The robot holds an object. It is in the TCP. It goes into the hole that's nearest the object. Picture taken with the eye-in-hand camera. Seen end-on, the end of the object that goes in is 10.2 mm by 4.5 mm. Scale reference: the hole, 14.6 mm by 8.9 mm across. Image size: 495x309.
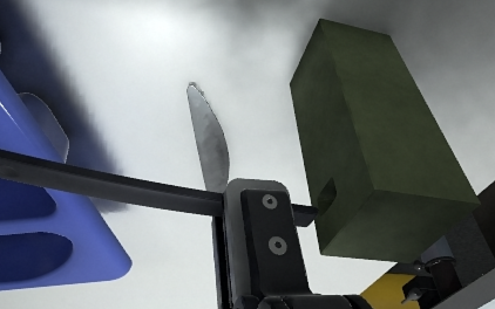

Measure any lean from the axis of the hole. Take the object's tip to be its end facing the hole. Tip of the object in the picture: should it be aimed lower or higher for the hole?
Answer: higher
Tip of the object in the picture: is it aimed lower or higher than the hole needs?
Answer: lower
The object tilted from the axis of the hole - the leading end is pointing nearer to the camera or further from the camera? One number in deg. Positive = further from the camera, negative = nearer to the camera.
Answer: -1.1
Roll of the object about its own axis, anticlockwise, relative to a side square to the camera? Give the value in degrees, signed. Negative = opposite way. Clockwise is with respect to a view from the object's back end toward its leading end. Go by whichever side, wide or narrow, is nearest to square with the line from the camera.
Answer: 33.6
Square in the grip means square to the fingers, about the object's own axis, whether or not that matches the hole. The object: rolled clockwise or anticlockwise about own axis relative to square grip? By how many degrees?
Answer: 0.7 degrees clockwise
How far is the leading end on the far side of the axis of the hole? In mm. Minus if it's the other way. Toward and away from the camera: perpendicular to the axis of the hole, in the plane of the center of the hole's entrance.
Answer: 4.0
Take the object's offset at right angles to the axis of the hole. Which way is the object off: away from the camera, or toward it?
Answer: away
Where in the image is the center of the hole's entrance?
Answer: (326, 197)
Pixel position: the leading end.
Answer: (314, 218)
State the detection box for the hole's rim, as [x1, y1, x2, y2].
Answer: [317, 177, 336, 215]
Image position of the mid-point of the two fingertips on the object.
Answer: (247, 200)
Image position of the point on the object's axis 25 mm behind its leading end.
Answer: (247, 205)
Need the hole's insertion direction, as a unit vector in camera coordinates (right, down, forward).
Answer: [0.95, 0.17, 0.24]
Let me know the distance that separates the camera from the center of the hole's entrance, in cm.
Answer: 14.7 cm
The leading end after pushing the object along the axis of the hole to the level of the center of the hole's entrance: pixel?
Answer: (320, 218)
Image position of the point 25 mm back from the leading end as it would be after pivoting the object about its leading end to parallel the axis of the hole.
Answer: (247, 210)
